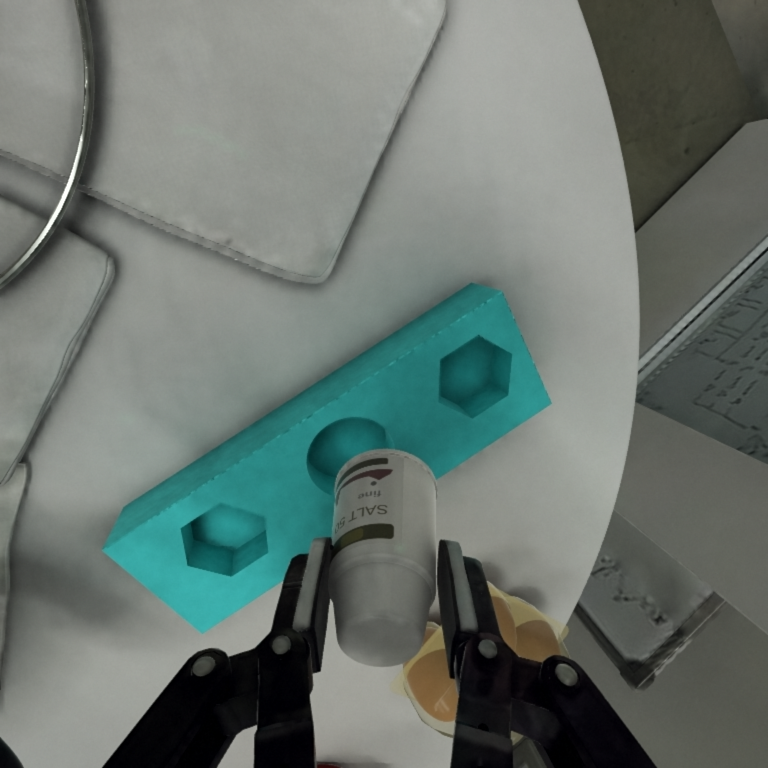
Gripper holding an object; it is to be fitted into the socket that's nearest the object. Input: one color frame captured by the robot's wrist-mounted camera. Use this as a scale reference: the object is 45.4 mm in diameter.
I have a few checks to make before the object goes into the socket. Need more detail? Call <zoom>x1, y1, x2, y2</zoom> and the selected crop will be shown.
<zoom>210, 290, 620, 700</zoom>
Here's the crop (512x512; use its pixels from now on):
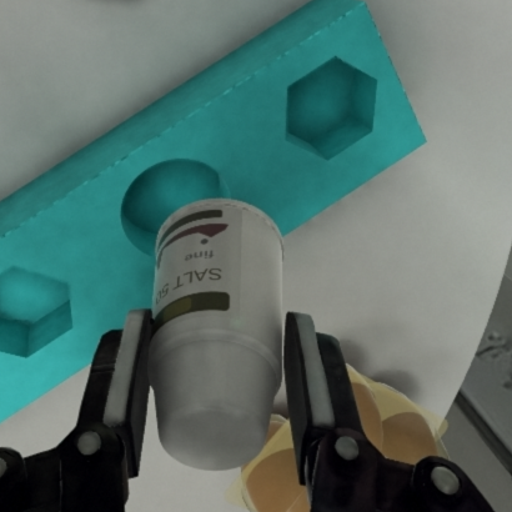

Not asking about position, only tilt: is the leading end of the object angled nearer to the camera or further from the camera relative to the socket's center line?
nearer

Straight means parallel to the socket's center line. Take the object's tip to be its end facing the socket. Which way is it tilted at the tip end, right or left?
right

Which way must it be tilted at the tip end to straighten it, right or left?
left

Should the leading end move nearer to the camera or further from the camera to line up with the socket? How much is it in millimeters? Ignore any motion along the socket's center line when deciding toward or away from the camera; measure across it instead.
further, 0.2 mm
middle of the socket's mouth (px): [177, 210]
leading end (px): [219, 248]
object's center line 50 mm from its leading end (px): [217, 374]
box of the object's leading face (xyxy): [156, 197, 283, 294]
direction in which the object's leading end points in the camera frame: [0.01, -0.49, 0.87]
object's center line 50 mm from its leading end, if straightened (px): [265, 348]
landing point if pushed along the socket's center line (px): [198, 201]
